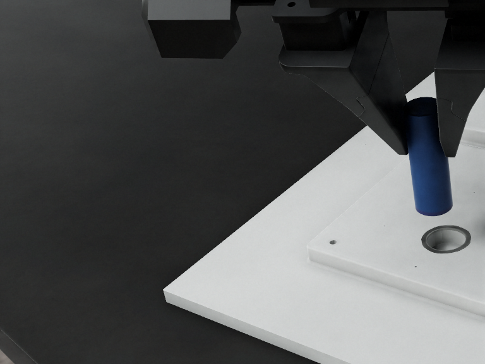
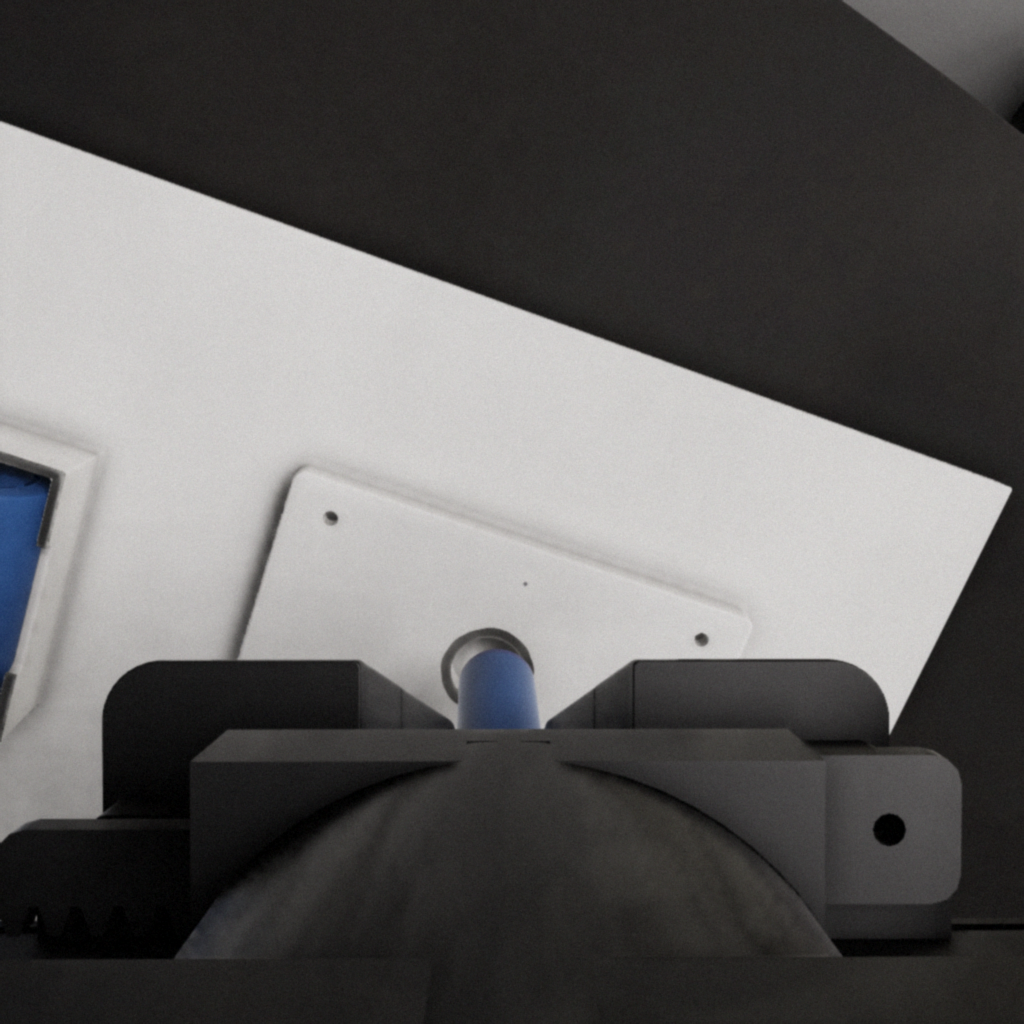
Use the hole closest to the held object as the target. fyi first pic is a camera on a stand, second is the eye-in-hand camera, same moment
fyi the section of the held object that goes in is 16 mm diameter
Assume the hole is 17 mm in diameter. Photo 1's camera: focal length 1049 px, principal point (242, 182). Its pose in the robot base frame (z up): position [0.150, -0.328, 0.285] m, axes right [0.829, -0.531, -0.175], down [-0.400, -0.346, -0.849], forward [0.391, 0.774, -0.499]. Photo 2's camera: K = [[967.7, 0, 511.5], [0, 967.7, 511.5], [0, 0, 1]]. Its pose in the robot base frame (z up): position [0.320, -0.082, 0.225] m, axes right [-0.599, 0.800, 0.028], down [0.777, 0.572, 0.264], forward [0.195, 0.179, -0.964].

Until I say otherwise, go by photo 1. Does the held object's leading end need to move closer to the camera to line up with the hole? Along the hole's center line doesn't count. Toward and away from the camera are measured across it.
No
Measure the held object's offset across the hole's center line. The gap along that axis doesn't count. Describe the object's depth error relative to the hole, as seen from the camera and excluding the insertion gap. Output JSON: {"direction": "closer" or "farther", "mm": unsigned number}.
{"direction": "closer", "mm": 7}
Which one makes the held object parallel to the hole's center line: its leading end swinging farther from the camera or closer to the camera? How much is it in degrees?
1° closer
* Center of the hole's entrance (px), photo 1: (446, 239)
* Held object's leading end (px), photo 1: (434, 206)
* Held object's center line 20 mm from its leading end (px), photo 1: (429, 167)
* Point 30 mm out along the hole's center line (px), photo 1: (440, 181)
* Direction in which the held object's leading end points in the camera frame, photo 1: [0.18, 0.84, 0.52]
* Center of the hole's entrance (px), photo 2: (487, 671)
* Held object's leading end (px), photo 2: (496, 683)
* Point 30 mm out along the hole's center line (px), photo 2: (487, 733)
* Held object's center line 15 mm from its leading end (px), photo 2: (497, 715)
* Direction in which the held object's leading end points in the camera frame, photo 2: [-0.03, -0.24, 0.97]
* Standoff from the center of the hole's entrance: 22 mm
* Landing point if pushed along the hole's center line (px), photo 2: (495, 642)
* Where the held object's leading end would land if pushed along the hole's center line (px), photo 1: (438, 248)
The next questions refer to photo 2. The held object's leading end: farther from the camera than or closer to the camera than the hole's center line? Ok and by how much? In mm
7 mm closer
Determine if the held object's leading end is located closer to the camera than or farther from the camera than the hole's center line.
Closer
